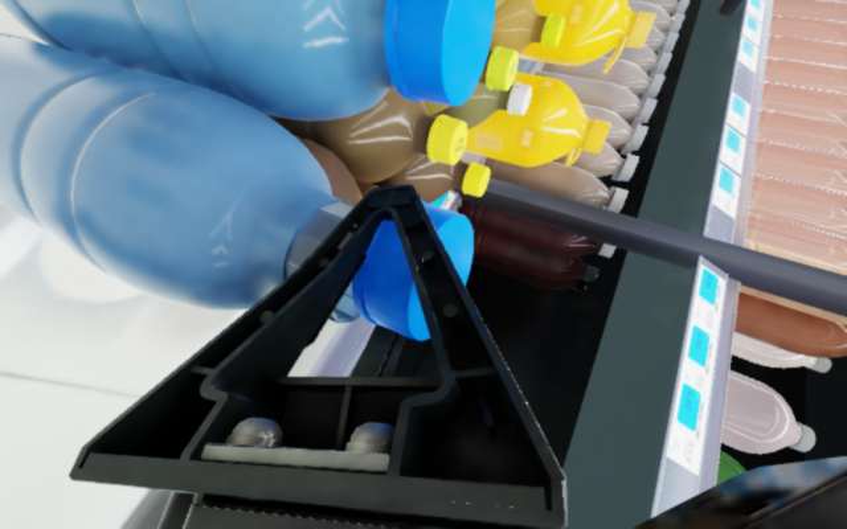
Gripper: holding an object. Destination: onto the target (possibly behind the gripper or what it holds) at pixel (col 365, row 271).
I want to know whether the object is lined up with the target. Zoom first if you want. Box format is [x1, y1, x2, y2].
[310, 90, 570, 350]
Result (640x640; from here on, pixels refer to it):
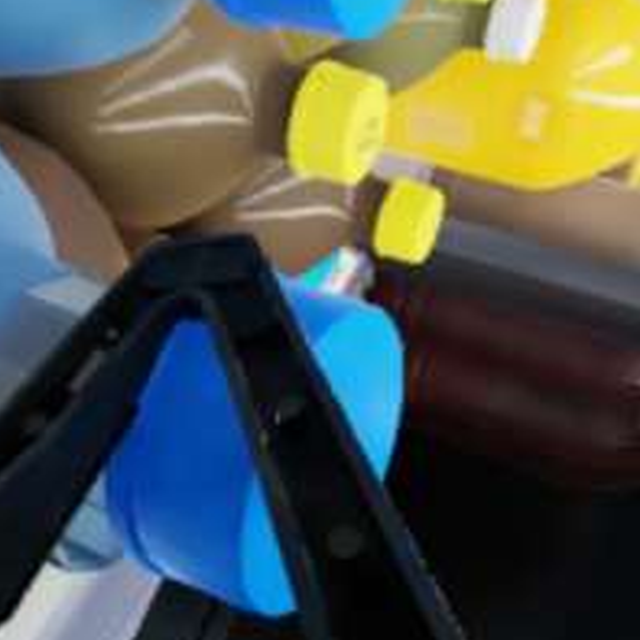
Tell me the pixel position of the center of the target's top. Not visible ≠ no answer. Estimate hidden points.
[137, 445]
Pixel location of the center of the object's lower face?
[214, 421]
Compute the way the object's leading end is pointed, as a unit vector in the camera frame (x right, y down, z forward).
[-0.84, -0.30, 0.44]
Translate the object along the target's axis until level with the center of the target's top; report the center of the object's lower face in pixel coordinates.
[180, 407]
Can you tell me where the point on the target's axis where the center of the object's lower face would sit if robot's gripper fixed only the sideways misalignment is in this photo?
[173, 461]
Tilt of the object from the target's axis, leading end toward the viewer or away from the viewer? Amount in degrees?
7° away
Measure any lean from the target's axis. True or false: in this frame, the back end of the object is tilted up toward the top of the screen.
True
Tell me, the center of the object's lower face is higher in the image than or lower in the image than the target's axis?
higher
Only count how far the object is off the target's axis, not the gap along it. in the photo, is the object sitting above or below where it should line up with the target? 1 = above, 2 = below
1
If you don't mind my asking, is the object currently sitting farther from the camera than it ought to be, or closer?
farther
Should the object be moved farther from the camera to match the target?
No
